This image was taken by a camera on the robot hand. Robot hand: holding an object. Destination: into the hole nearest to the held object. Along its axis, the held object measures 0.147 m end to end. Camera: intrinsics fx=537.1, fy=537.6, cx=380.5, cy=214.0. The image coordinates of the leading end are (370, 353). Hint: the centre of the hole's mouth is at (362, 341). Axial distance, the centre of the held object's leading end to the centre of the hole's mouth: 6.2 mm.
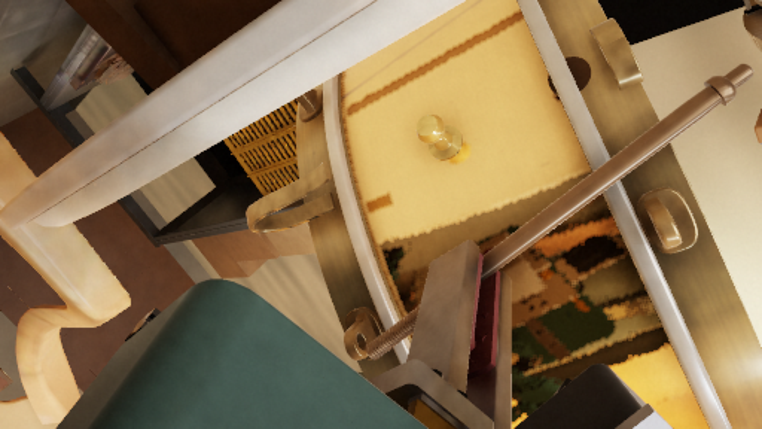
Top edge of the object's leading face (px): (365, 346)
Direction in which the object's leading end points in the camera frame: [-0.72, 0.62, 0.33]
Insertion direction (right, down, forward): [-0.84, 0.40, 0.36]
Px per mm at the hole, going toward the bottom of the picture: 2.7
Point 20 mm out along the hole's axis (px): (406, 324)
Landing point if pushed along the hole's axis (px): (356, 358)
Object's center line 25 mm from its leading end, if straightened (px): (430, 331)

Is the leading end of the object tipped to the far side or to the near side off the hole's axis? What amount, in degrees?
Far side, 2°

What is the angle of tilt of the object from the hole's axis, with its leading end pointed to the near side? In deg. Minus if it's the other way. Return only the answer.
-2

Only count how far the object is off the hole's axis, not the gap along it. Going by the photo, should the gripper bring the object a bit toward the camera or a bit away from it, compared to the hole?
A bit away from the camera, 8.7 mm.

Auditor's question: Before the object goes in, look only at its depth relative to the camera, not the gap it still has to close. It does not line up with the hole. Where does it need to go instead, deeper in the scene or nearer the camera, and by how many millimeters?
Deeper in the scene, 8.7 mm

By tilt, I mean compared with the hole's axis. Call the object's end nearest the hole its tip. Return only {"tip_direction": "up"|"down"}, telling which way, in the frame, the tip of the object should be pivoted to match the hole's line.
{"tip_direction": "up"}

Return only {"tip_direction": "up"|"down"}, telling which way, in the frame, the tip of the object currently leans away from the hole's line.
{"tip_direction": "down"}
